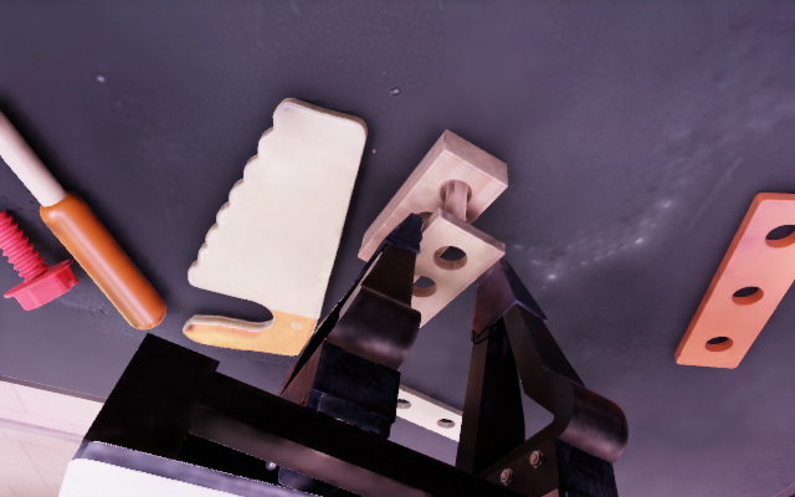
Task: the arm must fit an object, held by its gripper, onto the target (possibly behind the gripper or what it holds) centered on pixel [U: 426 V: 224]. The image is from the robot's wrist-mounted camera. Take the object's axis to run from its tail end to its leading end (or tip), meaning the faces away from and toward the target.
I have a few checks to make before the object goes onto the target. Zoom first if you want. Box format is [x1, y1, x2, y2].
[270, 140, 560, 430]
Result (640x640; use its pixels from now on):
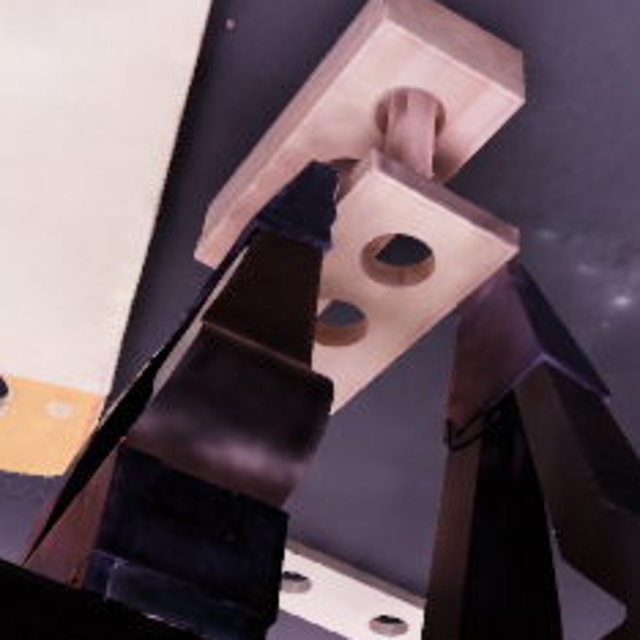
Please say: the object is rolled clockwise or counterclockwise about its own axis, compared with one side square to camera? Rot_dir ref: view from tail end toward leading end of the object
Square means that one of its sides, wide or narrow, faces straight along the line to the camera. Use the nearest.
clockwise
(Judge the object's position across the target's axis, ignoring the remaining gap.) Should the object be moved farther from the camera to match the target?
No
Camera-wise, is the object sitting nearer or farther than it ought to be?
farther
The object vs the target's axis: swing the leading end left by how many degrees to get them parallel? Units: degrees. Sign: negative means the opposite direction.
0.3
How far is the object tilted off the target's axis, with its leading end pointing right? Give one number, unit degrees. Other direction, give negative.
0.3
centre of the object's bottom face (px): [331, 303]
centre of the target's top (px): [346, 186]
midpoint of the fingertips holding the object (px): [393, 245]
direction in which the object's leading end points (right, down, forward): [0.13, -0.69, 0.71]
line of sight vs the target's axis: 40.9 degrees
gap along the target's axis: 21.7 mm
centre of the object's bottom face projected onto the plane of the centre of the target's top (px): [341, 222]
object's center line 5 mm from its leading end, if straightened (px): [329, 324]
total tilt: 0.9 degrees
